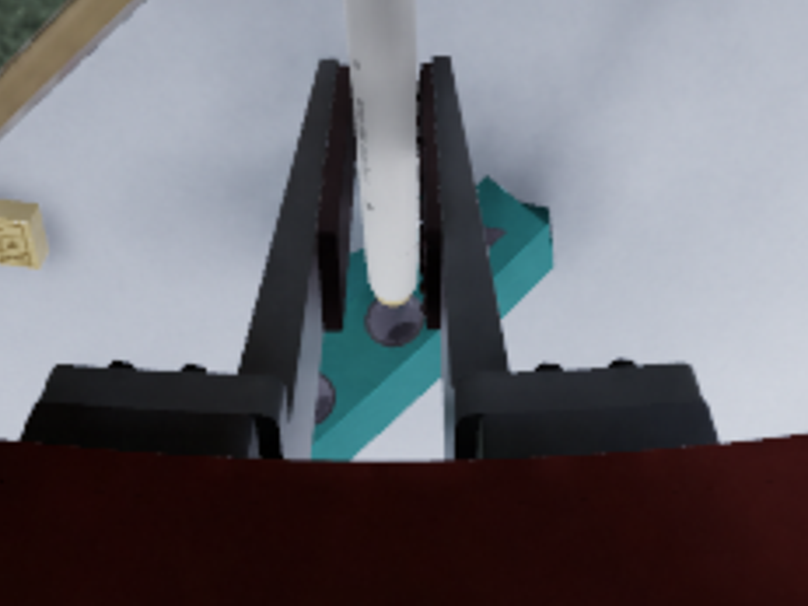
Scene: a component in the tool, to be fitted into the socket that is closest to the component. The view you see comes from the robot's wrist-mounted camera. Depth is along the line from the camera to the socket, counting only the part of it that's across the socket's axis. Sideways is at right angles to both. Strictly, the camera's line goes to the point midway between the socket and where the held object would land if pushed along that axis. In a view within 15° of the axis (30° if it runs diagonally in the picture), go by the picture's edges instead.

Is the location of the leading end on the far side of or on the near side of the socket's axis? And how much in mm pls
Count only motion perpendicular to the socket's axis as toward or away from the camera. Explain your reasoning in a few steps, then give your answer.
Leading end at [393, 289], socket at [394, 318]
Gap along the axis ≈ 11.4 mm
Pushed straight in, it lands at [401, 306]
Its miss has a component of 8.3 px to the far side
Scale that way ≈ 3.52 px/mm
Offset = 8.3 / 3.52 = 2.4 mm
=> far side, 2.4 mm
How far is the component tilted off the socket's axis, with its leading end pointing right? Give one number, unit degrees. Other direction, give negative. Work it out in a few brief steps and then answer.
Leading end at [393, 289]
50 mm back along its center line: [388, 183]
If it were straight, that would be at [349, 200]
The difference has a component of 42.8 px right
At about 4.83 px/mm, that's 42.8 / 4.83 = 8.9 mm
Its tail end leans asin(8.9 / 50) = 10° that way, so its leading end points left
=> -10
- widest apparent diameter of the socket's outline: 52 px
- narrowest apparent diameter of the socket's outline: 47 px
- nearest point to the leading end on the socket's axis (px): [386, 303]
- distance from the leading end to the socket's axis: 3.9 mm
